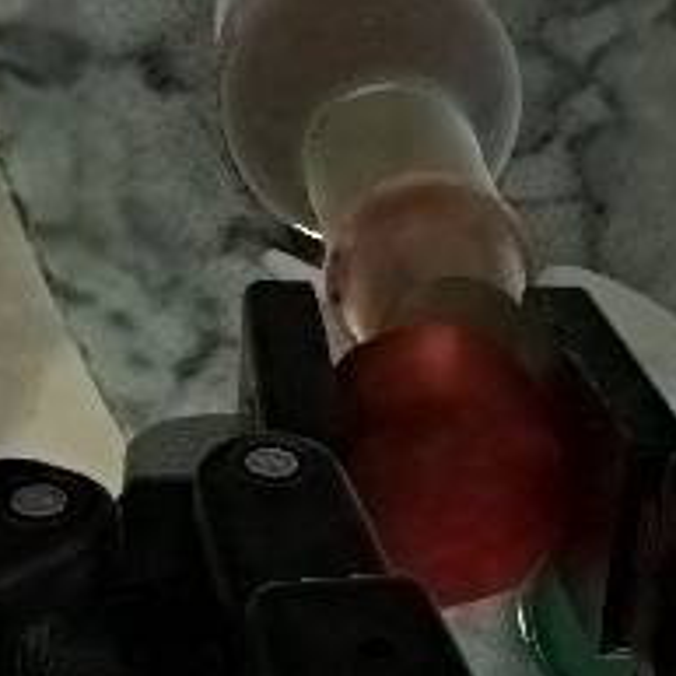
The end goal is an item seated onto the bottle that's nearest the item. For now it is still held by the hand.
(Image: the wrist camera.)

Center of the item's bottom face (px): [421, 426]
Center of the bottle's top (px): [452, 348]
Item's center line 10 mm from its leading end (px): [437, 484]
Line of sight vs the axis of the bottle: 29°
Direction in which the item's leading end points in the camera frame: [-0.02, -0.44, 0.90]
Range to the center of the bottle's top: 18.3 cm
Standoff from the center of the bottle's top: 18 mm
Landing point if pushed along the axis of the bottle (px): [399, 344]
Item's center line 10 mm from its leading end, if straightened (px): [434, 478]
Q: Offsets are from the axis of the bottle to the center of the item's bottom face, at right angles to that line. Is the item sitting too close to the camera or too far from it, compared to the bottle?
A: Too close
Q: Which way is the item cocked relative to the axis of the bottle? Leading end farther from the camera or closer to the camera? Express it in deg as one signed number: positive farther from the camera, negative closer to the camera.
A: -4
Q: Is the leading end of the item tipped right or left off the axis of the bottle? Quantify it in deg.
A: 0°
